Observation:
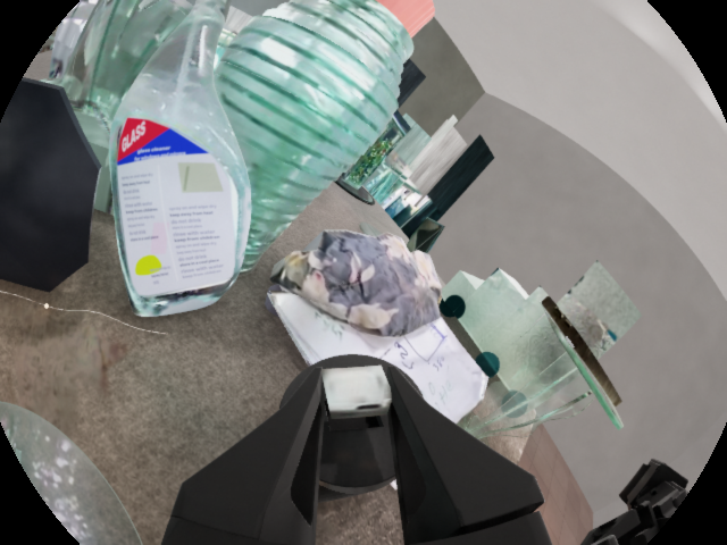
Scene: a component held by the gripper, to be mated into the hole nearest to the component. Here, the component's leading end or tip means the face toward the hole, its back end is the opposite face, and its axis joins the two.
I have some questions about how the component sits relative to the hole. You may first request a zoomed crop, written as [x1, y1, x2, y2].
[290, 340, 420, 470]
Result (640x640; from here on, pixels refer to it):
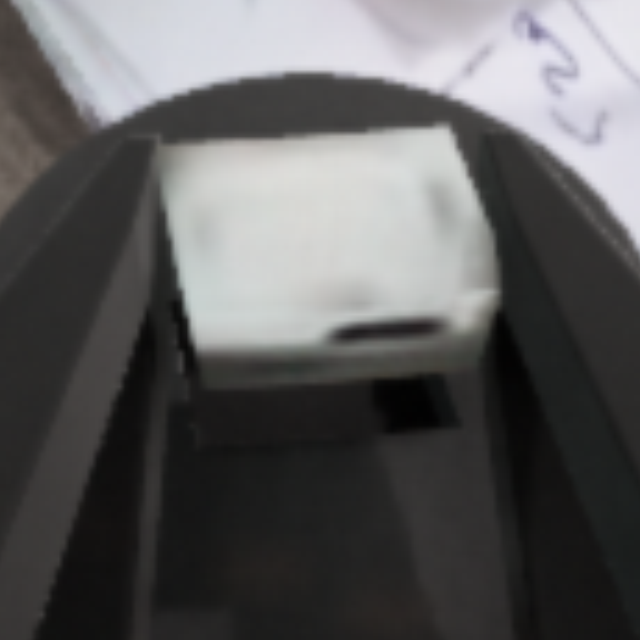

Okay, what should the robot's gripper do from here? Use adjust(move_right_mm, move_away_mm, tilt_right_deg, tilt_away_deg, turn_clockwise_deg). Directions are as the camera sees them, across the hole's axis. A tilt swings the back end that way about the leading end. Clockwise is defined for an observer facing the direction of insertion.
adjust(-1.6, 2.8, 0, 1, 0)
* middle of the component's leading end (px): (326, 304)
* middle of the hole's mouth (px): (310, 364)
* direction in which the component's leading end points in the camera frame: [-0.03, 0.78, 0.63]
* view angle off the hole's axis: 22.4°
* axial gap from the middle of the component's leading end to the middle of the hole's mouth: 21.3 mm
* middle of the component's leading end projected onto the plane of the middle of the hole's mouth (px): (326, 388)
